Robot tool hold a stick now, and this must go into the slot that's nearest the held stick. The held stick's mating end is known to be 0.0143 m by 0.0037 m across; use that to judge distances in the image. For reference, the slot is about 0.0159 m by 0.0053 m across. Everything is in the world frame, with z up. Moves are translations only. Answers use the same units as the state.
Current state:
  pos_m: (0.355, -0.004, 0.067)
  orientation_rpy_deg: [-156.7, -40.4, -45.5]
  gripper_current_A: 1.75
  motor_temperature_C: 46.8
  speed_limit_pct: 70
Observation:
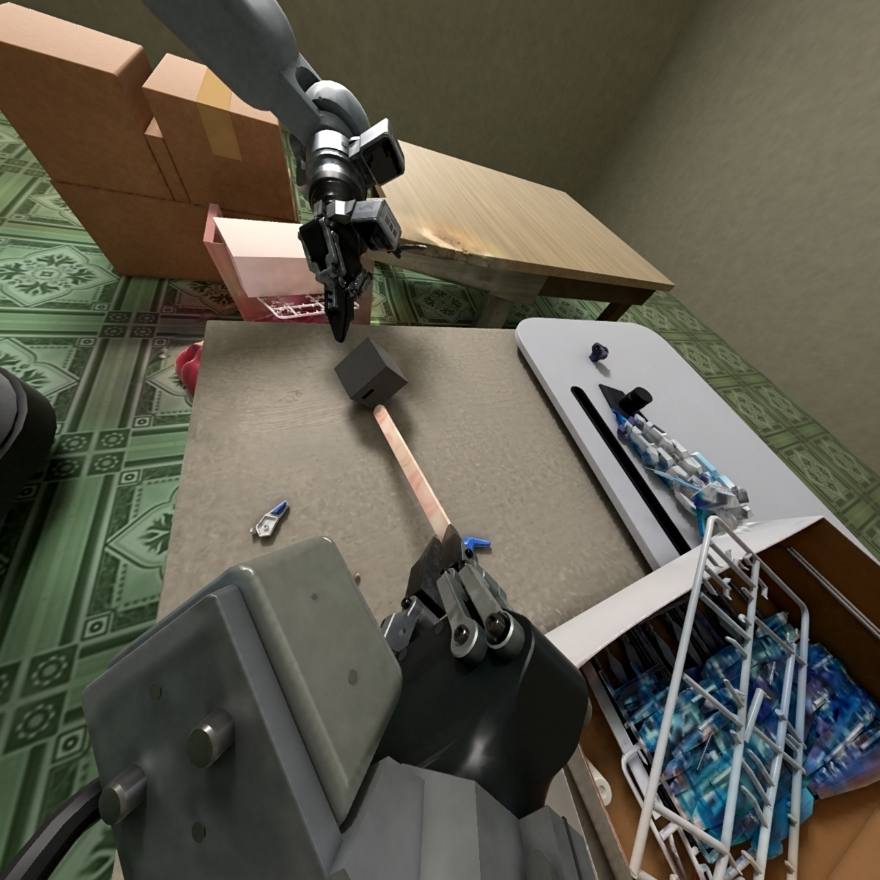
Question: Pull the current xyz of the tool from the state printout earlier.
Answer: (0.355, -0.004, 0.067)

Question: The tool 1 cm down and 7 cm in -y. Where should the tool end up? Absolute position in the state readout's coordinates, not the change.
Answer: (0.355, -0.074, 0.057)
